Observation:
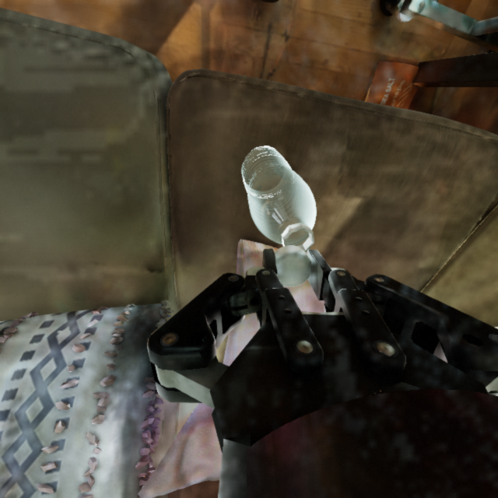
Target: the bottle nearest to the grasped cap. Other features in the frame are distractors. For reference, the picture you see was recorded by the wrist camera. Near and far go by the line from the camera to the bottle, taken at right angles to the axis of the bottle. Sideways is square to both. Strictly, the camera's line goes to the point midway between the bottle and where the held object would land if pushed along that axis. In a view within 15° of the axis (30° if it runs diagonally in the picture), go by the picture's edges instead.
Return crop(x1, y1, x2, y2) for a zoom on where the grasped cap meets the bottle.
crop(250, 190, 350, 290)
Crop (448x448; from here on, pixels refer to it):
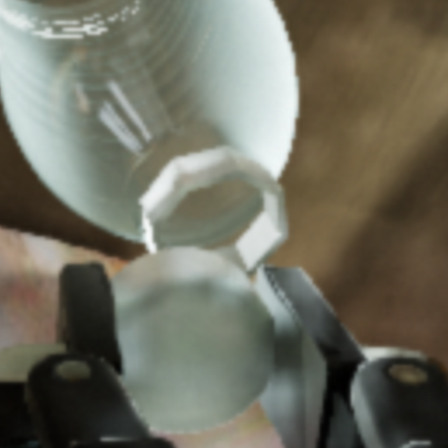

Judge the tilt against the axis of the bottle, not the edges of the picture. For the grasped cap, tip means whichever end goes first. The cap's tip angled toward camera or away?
away

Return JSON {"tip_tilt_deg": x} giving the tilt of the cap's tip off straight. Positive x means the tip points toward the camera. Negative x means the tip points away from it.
{"tip_tilt_deg": -15}

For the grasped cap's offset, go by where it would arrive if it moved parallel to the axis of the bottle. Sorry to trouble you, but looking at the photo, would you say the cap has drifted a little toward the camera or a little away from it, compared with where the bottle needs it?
away

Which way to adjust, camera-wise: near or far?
Near.
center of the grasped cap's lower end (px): [175, 326]
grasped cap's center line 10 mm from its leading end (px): [186, 353]
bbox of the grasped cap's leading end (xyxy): [89, 246, 261, 401]
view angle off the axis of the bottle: 39°
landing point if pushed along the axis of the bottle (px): [164, 295]
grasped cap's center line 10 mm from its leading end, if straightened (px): [189, 365]
